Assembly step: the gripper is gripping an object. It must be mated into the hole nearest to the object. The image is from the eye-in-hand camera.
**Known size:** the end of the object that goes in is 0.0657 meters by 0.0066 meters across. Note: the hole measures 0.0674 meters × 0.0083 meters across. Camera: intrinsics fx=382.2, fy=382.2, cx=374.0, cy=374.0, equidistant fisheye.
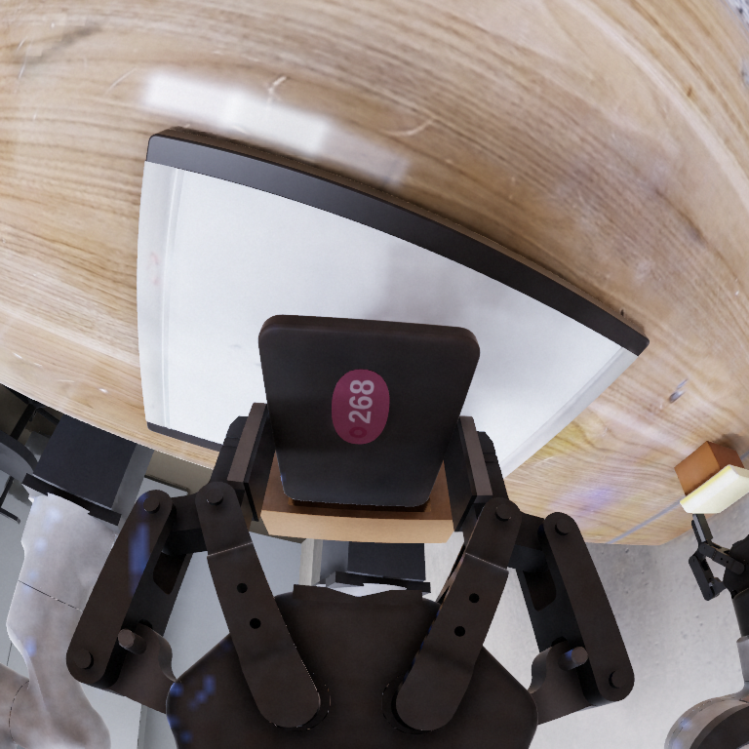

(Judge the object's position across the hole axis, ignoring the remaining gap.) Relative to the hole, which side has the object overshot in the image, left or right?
Left

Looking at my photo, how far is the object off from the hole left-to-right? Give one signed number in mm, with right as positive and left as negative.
-2 mm

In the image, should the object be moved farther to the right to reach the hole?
Yes

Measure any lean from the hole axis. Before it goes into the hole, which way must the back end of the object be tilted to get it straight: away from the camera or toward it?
The back end must be tilted 2.6° toward the camera.
